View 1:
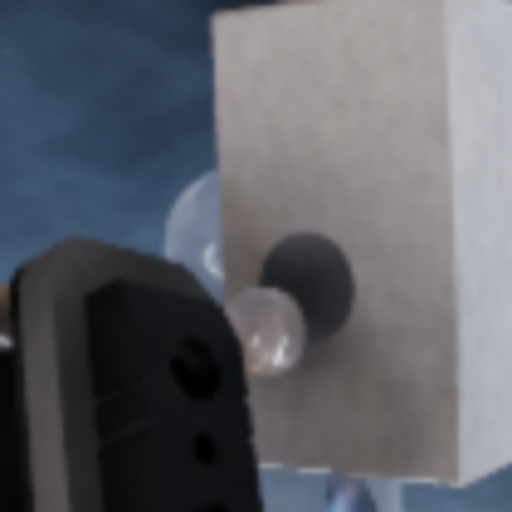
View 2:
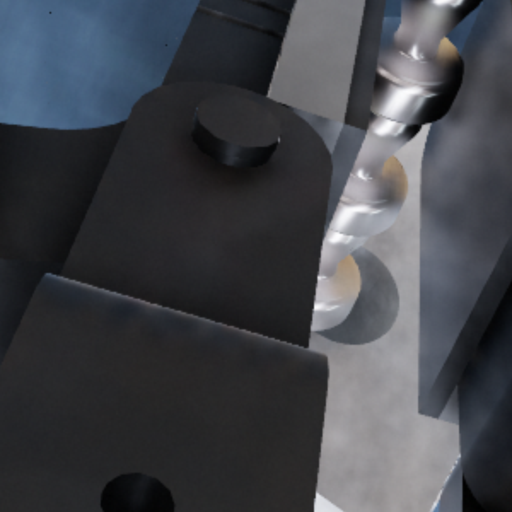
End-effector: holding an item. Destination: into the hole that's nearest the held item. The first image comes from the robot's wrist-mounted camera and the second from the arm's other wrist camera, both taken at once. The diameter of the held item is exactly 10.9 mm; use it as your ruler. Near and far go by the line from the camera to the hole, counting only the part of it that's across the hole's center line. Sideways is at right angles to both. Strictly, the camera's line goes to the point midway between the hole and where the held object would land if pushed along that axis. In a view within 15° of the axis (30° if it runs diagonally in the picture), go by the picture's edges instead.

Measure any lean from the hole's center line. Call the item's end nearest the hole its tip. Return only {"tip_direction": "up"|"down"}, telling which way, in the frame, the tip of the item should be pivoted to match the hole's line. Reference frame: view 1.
{"tip_direction": "up"}

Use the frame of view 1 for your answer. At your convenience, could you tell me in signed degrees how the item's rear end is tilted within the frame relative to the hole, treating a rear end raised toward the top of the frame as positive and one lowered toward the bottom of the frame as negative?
+8°

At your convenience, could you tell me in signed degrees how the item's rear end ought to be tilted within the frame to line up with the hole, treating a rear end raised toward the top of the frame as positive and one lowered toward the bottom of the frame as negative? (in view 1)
-8°

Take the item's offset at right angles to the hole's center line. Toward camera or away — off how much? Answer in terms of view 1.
4 mm away from the camera.

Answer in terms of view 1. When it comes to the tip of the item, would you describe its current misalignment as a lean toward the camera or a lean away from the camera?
Toward

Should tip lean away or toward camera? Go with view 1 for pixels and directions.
away

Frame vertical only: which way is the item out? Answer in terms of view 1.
Toward the bottom

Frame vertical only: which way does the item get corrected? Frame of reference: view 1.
Toward the top

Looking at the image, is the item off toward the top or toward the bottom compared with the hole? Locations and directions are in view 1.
It's off toward the bottom of the image.
